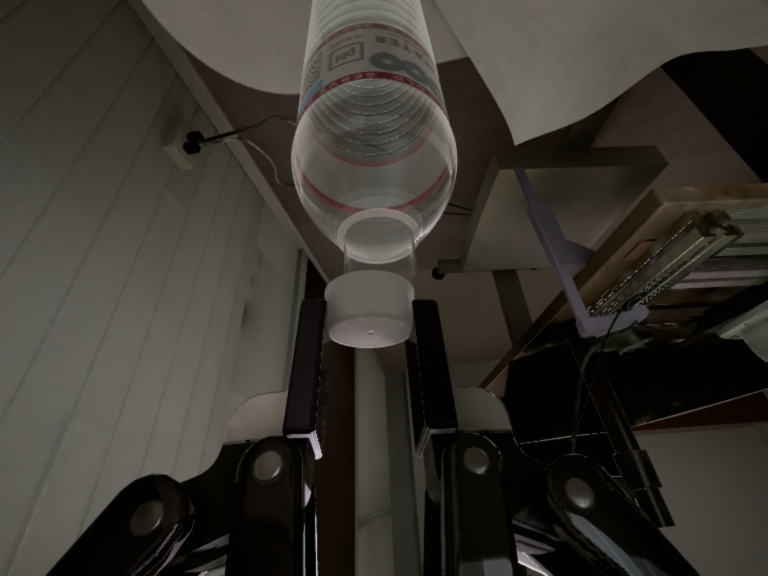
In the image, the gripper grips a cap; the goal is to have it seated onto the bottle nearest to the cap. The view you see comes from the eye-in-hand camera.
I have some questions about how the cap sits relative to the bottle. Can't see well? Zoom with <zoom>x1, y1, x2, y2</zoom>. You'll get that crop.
<zoom>240, 170, 460, 390</zoom>
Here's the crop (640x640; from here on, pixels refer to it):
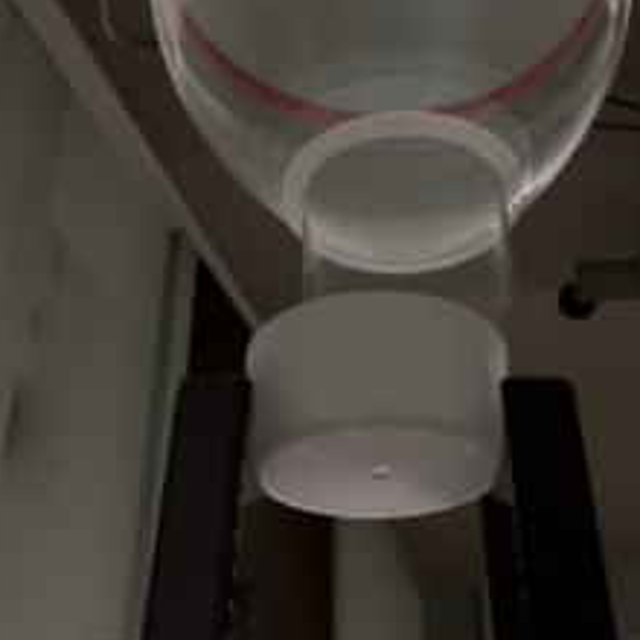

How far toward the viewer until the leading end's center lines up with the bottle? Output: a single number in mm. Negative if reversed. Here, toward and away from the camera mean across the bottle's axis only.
0

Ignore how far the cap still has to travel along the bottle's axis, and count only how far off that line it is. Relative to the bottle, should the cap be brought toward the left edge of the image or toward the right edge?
It should be brought toward the right edge.

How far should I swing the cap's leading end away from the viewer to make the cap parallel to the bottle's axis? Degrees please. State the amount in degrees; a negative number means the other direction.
1

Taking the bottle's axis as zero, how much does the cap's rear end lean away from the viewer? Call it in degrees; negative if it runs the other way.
1

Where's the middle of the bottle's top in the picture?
(404, 206)

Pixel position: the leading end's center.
(377, 361)

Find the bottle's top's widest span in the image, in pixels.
246 px

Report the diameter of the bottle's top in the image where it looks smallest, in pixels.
156 px

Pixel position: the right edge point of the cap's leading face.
(506, 357)

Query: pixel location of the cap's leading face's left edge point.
(247, 366)

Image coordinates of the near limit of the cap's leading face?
(372, 291)

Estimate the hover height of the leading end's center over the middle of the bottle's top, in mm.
21 mm

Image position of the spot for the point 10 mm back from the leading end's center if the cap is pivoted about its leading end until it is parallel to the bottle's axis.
(379, 447)

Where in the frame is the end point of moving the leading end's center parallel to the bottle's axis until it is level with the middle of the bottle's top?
(373, 206)

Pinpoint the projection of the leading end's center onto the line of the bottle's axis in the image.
(411, 361)
